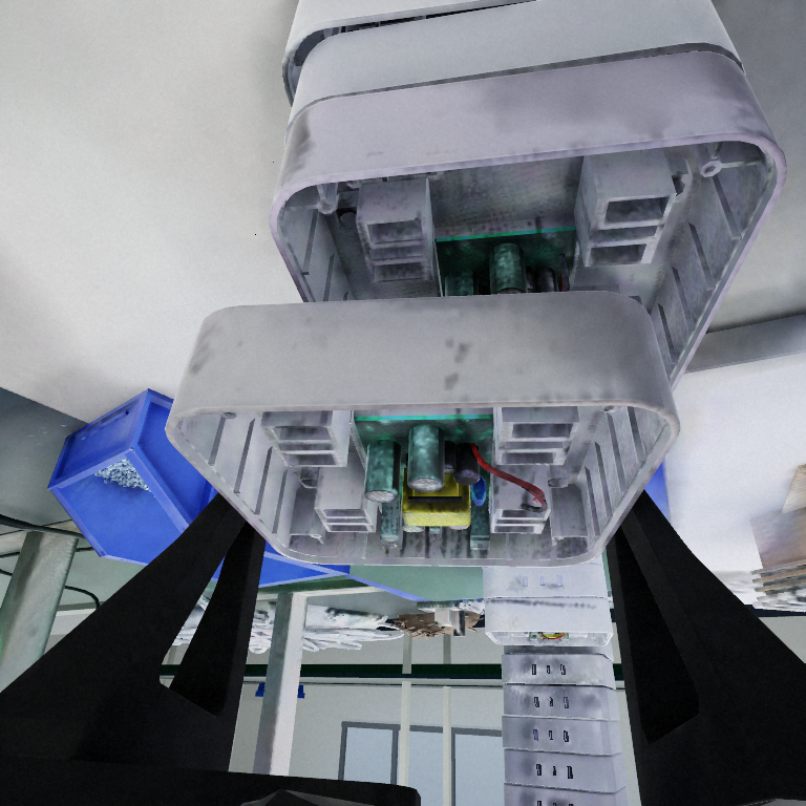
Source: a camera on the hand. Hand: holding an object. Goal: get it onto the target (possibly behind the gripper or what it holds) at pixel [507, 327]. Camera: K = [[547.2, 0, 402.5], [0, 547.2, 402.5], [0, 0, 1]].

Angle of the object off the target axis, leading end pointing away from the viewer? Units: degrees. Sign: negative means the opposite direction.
2.8
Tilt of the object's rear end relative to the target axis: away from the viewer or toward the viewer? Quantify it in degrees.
2.8 deg toward
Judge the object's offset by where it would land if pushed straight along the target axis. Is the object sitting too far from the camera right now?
Yes
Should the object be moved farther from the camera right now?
No
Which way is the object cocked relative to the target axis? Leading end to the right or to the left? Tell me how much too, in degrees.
0.0 deg
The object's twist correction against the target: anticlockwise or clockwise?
The twist correction is anticlockwise.
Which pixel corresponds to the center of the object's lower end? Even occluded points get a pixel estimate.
[426, 421]
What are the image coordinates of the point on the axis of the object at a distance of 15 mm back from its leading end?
[425, 474]
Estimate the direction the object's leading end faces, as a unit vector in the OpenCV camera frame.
[0.04, -0.85, 0.53]
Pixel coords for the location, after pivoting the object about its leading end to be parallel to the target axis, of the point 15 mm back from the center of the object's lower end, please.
[425, 475]
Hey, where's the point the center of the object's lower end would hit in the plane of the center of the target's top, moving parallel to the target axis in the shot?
[427, 370]
